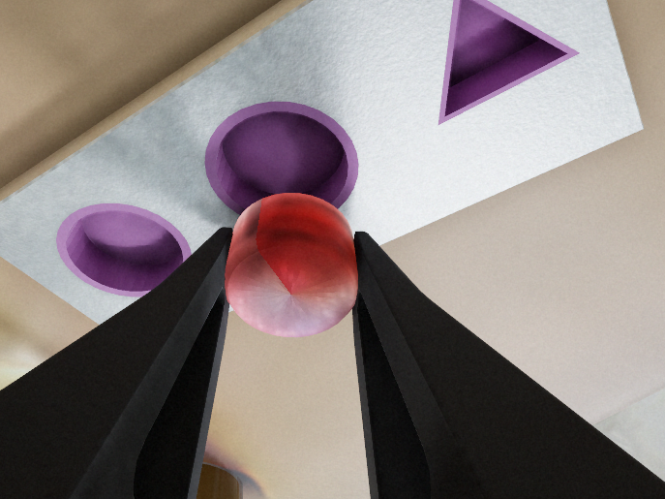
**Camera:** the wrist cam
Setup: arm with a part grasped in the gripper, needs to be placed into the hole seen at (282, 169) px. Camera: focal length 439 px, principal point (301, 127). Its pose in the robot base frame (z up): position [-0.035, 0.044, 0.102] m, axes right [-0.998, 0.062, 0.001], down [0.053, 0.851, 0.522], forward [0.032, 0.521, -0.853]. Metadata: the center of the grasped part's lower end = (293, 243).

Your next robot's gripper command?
Swing the part's rear end 4 deg away from the camera, pivoting on its leading end. Shift the part 3.5 mm left and 20.5 mm towards the camera. Then guide it straight in.
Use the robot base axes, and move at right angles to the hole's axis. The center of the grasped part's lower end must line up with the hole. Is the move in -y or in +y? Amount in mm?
-y, 20.7 mm
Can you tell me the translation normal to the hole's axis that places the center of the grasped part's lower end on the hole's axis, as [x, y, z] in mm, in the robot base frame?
[1.4, -20.7, 0.0]
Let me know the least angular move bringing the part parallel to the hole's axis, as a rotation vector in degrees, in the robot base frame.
[-4, 0, 0]
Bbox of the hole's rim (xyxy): [215, 111, 347, 219]
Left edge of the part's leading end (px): (231, 240)
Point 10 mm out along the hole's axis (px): (280, 195)
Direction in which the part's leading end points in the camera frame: [0.00, -0.46, 0.89]
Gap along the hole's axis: 4.8 mm
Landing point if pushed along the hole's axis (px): (293, 230)
